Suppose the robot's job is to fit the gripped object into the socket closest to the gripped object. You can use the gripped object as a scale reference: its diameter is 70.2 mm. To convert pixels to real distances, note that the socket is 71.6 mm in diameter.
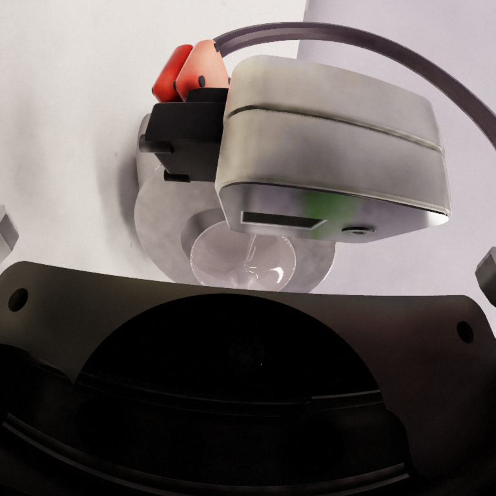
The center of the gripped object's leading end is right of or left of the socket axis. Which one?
Right
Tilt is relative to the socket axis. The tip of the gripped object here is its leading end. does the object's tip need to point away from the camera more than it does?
no
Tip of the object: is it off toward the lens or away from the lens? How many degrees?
Away from the lens, 9°
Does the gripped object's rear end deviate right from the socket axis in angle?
Yes
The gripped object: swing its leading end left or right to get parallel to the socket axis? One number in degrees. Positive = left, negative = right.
-6
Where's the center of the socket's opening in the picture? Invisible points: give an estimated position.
[229, 250]
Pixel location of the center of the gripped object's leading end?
[242, 263]
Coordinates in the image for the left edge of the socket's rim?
[180, 236]
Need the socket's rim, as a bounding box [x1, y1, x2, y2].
[180, 208, 280, 282]
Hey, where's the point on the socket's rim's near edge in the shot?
[238, 210]
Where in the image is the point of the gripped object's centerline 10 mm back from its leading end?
[242, 273]
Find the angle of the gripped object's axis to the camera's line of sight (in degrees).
41
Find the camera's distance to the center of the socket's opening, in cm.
17.2 cm
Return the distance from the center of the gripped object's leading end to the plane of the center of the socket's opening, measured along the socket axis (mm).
8.8
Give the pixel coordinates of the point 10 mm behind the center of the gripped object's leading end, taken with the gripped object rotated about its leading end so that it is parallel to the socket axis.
[240, 274]
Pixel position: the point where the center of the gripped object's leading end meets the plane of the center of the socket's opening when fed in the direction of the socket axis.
[245, 253]
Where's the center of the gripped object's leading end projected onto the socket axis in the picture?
[226, 259]
